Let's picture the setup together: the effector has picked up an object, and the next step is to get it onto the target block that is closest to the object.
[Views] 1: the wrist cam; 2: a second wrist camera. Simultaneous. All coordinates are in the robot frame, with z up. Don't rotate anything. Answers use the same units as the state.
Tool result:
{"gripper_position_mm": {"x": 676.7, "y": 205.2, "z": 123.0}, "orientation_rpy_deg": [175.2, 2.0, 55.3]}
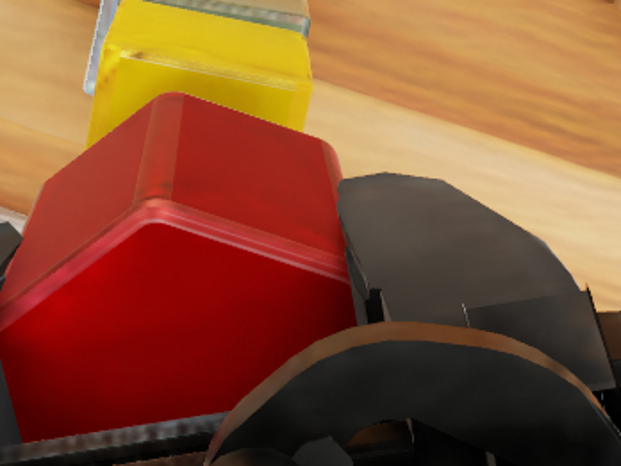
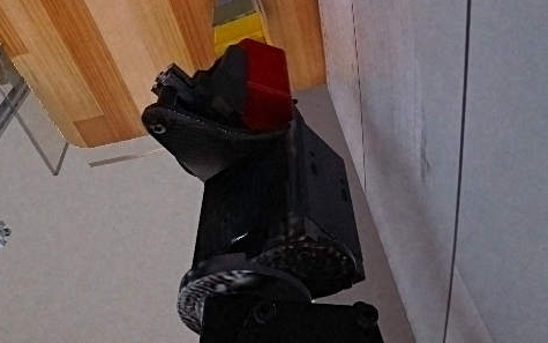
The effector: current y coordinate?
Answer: 205.2
